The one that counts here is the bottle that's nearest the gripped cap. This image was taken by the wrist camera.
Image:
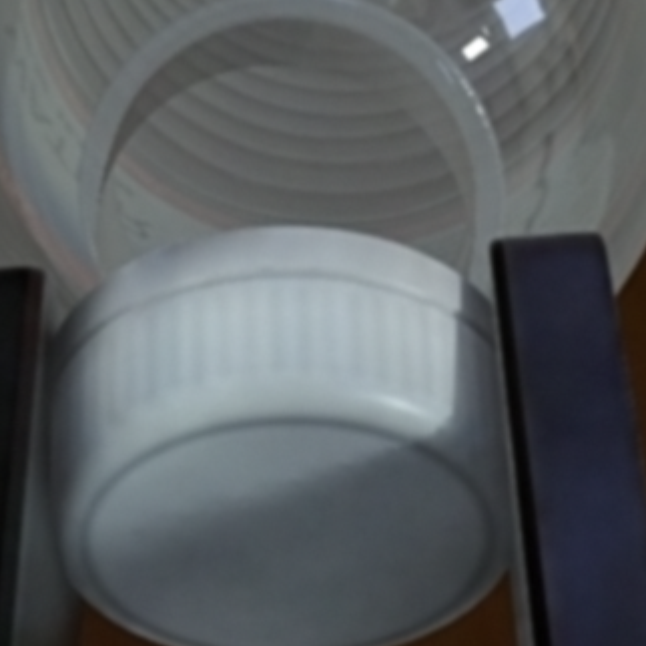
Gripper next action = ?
Swing the gripped cap's rear end 8° left and 31° closer to the camera, pivoting on its leading end. Shift the gripped cap 1.1 mm left and 4.7 mm closer to the camera. Then push it straight on.
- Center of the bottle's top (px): (281, 248)
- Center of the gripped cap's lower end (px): (281, 377)
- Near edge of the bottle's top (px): (307, 64)
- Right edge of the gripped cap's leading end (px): (514, 387)
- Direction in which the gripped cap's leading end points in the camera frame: [-0.01, -0.65, 0.76]
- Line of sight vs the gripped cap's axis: 53°
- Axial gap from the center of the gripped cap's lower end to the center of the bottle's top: 10.3 mm
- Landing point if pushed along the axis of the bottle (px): (289, 318)
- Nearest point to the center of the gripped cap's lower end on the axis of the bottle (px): (273, 302)
